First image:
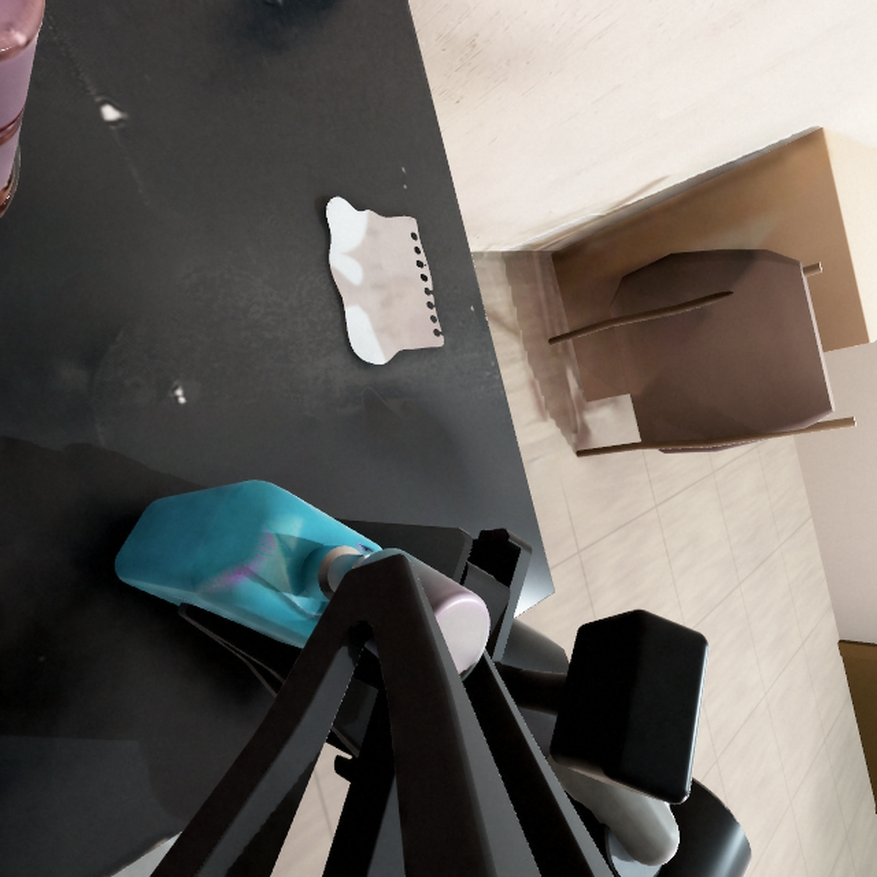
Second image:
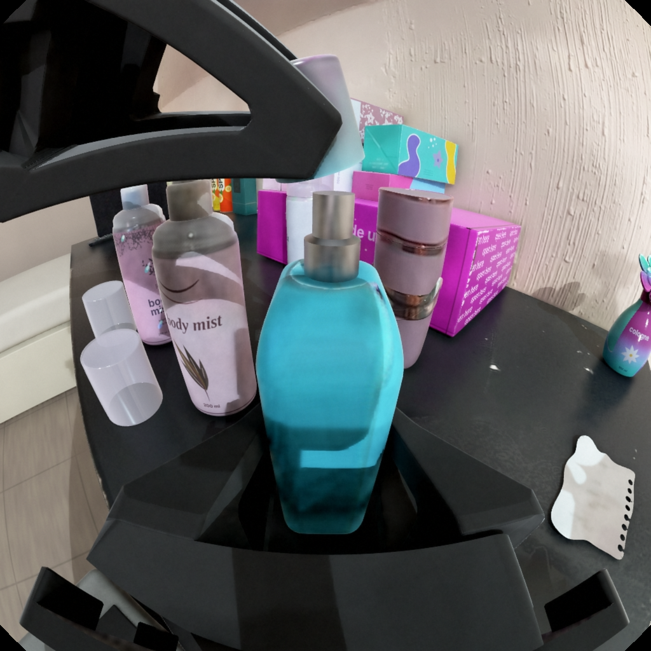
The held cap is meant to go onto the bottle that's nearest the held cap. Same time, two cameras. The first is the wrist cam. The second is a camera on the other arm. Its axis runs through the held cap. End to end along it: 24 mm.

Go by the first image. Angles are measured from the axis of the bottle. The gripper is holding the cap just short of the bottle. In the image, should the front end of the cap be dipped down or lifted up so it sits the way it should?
down

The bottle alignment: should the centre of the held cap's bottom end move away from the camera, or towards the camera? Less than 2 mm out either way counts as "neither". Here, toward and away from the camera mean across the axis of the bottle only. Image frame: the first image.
neither

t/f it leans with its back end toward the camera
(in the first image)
false

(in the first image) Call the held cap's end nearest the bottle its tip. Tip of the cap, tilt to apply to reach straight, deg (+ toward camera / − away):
-7°

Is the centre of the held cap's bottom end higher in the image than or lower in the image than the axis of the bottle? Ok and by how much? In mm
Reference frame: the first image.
Lower, 3 mm

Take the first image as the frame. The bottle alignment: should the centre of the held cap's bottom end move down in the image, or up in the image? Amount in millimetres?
Up, 3 mm
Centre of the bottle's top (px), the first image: [368, 576]
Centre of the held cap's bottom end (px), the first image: [380, 593]
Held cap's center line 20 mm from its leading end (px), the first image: [439, 635]
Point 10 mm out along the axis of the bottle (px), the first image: [393, 578]
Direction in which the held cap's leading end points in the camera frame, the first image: [-0.65, -0.22, 0.73]
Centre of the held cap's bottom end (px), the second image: [319, 165]
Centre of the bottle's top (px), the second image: [333, 192]
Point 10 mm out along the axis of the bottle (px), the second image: [334, 151]
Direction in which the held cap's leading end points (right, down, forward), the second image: [0.26, 0.69, 0.67]
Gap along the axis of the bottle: 7 mm
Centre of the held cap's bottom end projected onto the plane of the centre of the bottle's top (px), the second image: [319, 192]
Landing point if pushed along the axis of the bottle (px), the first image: [364, 591]

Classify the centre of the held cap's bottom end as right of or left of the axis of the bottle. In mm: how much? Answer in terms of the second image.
Left, 3 mm

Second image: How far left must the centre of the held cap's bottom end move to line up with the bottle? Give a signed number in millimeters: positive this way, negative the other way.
-3
